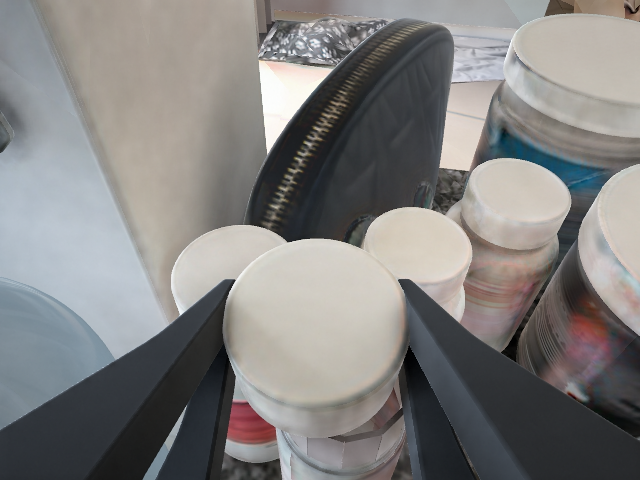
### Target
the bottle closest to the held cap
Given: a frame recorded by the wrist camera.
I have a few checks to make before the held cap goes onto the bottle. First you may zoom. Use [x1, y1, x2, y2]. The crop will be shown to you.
[160, 130, 510, 480]
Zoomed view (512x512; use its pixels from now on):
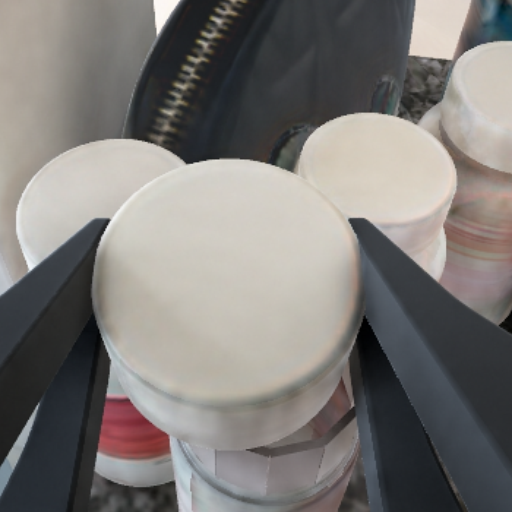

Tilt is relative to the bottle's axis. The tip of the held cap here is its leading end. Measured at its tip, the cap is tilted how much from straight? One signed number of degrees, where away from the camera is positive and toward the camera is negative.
+6.5°

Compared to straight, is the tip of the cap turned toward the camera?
No

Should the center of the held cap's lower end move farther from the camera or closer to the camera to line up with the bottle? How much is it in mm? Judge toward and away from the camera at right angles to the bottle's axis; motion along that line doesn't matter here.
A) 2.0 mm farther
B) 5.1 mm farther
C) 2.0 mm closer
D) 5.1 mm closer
C
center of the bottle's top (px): (272, 354)
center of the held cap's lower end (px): (229, 328)
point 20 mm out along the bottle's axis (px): (278, 291)
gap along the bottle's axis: 4.6 mm
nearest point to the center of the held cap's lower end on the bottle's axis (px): (273, 341)
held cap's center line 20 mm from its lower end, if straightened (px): (230, 260)
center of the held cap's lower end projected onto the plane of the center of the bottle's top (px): (229, 341)
